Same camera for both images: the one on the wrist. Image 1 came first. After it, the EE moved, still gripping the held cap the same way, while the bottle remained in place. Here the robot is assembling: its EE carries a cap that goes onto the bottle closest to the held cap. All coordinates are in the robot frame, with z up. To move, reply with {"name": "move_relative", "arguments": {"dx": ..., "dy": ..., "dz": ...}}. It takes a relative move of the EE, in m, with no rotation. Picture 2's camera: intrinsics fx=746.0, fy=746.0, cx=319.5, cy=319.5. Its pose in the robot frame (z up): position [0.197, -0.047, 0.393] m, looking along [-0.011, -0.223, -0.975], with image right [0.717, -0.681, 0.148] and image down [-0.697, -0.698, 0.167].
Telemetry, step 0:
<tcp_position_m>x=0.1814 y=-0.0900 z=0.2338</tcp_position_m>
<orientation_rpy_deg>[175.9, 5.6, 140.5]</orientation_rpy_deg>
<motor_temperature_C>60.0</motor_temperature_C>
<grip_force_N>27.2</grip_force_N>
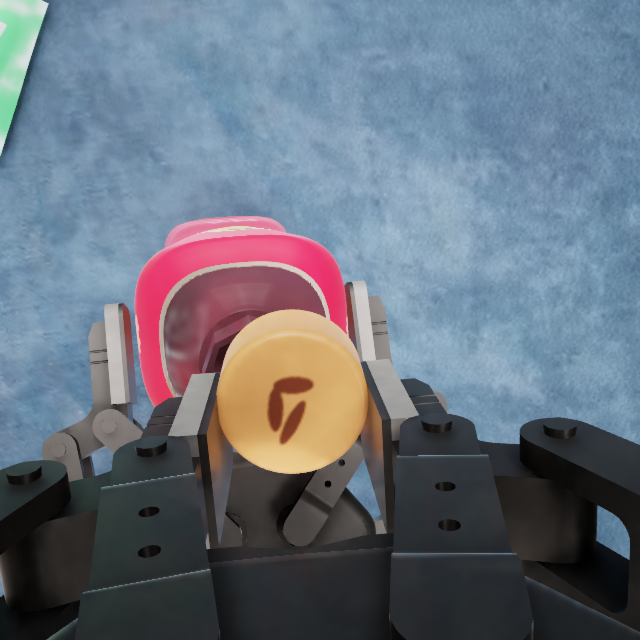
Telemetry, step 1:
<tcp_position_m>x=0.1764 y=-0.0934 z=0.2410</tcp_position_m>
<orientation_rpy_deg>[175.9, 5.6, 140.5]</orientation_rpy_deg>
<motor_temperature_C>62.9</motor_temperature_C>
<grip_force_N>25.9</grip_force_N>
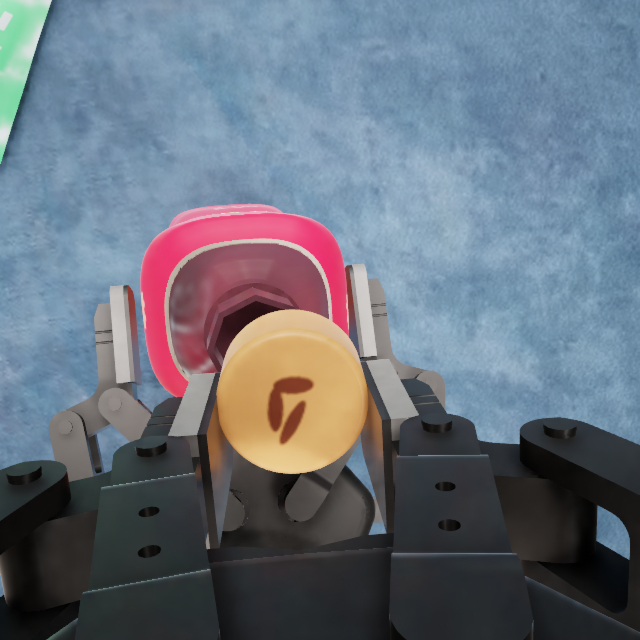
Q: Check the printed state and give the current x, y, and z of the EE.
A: x=0.1764 y=-0.0934 z=0.2410
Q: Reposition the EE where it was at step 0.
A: {"name": "move_relative", "arguments": {"dx": 0.0050, "dy": 0.0034, "dz": -0.0072}}
